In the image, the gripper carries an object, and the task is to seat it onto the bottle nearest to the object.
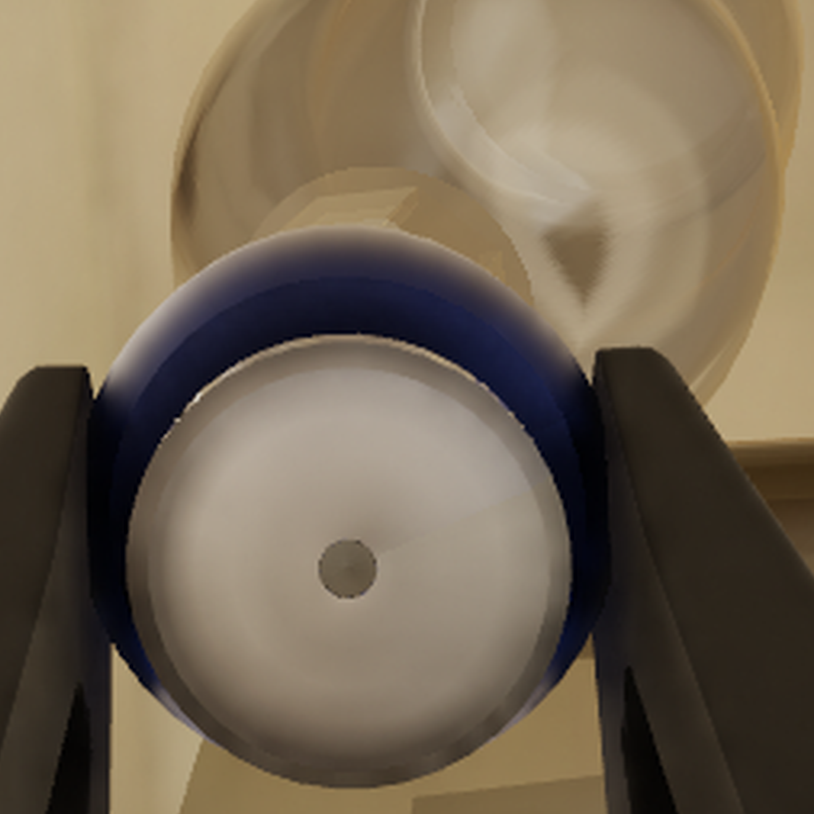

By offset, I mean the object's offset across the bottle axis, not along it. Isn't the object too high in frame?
Yes

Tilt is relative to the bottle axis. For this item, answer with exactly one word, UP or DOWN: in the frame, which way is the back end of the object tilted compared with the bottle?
UP

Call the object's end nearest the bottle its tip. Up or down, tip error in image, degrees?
Down 10°

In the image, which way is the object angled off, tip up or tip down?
Tip down

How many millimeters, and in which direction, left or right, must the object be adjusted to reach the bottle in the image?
8.7 mm, left

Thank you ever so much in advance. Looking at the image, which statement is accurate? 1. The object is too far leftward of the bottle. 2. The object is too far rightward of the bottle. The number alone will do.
2

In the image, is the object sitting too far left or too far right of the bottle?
Right

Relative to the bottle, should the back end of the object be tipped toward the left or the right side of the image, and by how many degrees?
Toward the left side, 12 degrees

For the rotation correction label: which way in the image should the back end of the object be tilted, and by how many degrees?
Left, 12°
